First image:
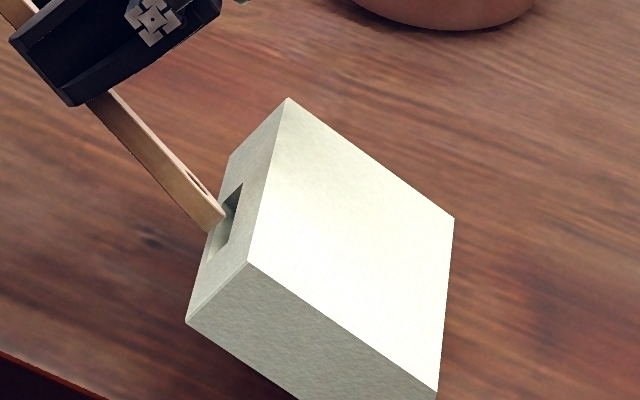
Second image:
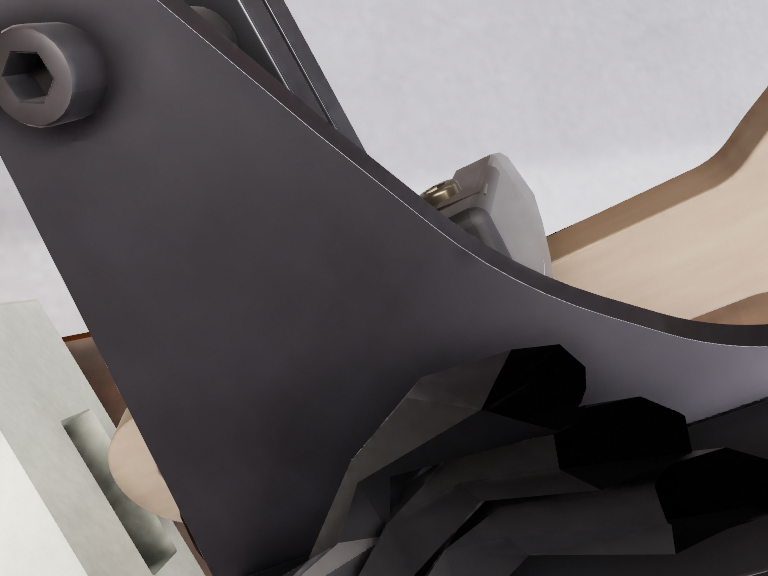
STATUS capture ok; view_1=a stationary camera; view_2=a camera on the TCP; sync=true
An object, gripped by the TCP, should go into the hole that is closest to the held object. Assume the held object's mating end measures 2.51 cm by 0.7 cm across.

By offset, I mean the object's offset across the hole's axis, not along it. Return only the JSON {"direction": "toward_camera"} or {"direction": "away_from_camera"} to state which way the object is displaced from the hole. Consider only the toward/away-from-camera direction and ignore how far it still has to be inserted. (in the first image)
{"direction": "away_from_camera"}
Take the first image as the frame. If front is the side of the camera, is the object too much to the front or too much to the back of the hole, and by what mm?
Too much to the back, 0.8 mm.
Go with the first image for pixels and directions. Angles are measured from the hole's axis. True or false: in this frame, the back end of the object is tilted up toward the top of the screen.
True
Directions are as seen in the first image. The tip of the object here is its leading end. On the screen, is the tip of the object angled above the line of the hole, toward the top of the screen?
No
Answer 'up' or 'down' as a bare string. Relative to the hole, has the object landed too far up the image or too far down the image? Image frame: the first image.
down
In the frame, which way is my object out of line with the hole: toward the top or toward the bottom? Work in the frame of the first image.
bottom
